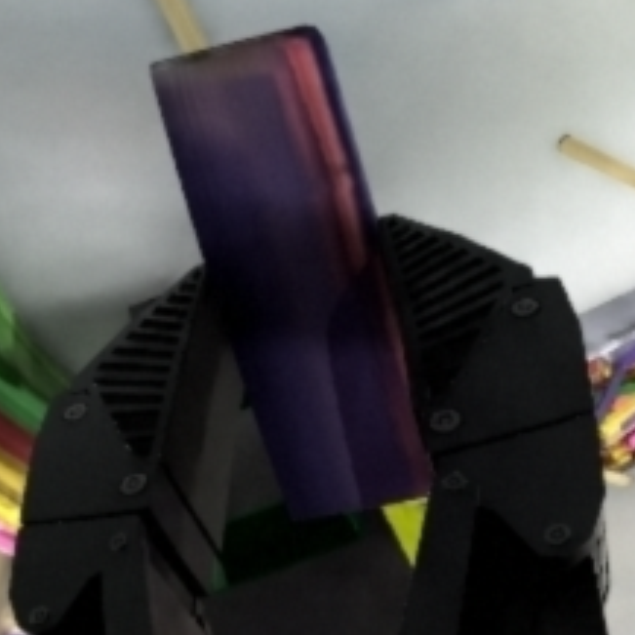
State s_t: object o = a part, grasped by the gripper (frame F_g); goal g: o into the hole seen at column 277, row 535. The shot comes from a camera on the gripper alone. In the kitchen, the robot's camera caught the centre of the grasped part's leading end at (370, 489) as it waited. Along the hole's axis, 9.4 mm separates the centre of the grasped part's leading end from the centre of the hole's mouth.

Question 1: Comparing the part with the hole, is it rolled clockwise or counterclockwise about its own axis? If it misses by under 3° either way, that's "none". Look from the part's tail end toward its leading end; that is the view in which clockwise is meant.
clockwise
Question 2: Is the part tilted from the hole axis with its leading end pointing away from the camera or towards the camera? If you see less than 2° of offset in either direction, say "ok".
towards
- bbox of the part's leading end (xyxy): [294, 452, 450, 526]
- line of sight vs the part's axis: 50.3°
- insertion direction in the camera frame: [0.21, 0.87, 0.45]
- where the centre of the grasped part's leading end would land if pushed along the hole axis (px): (376, 508)
